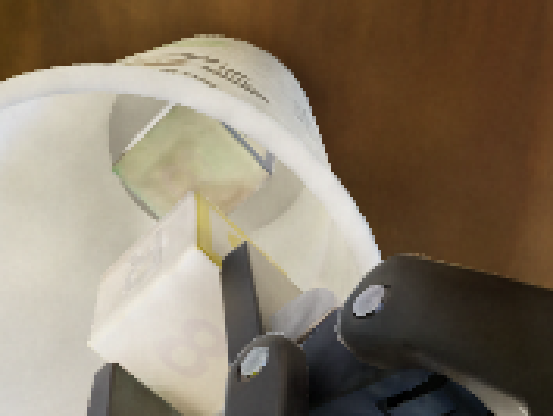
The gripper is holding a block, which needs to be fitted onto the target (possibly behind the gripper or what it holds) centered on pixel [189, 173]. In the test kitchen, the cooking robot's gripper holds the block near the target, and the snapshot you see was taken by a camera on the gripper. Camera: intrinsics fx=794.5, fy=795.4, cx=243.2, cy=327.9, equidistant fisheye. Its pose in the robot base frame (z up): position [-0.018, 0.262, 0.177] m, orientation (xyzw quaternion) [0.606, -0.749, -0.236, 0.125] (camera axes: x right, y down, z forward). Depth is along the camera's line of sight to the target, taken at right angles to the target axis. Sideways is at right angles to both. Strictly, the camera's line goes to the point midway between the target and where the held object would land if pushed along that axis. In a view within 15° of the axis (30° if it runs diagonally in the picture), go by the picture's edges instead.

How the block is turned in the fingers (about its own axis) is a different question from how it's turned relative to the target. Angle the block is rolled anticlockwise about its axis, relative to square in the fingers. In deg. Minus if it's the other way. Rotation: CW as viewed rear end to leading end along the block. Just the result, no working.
0
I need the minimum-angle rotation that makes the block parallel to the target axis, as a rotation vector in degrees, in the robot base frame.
[-9, 3, 0]
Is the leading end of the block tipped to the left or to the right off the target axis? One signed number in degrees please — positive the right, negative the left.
-9
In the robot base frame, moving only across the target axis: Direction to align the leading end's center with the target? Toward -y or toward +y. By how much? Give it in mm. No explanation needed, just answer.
3.2 mm +y
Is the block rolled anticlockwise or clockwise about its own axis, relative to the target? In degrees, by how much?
0°
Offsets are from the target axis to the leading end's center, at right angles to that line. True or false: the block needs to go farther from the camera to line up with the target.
False
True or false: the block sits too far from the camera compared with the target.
True
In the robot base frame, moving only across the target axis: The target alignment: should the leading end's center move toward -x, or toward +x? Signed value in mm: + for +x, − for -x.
12.7
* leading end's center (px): (194, 274)
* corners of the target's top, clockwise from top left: (107, 170), (189, 90), (275, 177), (190, 250)
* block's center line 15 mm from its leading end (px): (195, 309)
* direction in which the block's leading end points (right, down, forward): [-0.06, -0.52, 0.85]
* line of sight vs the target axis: 22°
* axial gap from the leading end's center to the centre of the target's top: 32.9 mm
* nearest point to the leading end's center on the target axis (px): (165, 224)
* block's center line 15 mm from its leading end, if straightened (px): (183, 308)
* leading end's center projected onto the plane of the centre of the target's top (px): (214, 216)
